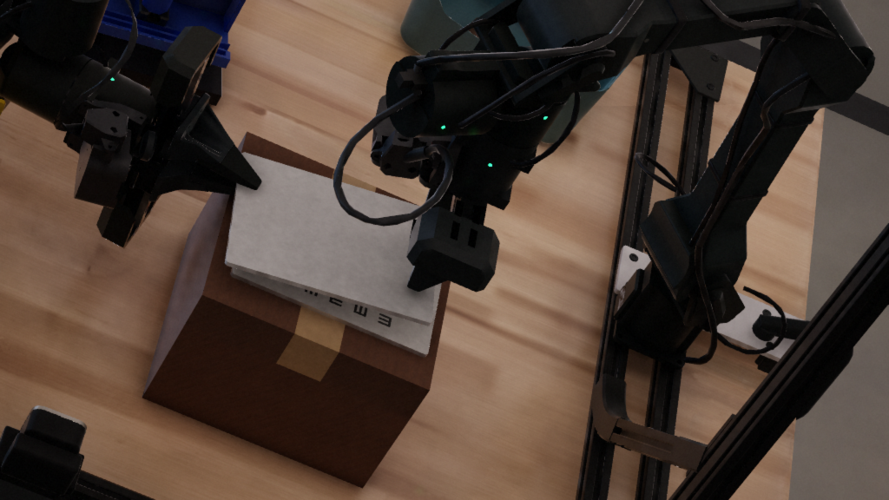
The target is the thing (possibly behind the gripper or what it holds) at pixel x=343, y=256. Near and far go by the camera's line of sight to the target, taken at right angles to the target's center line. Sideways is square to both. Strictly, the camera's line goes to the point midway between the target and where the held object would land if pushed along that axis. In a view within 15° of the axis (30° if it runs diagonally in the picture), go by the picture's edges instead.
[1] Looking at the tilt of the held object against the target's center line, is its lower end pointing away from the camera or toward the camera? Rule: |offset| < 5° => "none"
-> none
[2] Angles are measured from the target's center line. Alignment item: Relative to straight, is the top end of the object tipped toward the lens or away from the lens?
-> The top end is tipped 2° away from the lens.
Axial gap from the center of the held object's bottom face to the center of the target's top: 20.8 mm
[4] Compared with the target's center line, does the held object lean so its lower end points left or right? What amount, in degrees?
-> 5° right
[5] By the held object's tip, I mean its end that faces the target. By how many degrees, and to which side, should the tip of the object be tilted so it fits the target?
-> 5° to the left
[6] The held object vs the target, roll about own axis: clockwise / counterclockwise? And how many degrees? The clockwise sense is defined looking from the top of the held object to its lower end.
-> 4° counterclockwise
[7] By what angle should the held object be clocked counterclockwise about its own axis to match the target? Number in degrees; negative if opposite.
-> -4
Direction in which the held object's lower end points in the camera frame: [-0.34, 0.69, 0.63]
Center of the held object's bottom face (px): (334, 239)
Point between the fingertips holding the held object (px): (259, 188)
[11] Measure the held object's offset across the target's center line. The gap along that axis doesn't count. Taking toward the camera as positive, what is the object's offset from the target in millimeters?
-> 12.2 mm
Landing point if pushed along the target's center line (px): (323, 257)
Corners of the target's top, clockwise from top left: (261, 160), (450, 241), (428, 356), (230, 273)
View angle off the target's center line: 48°
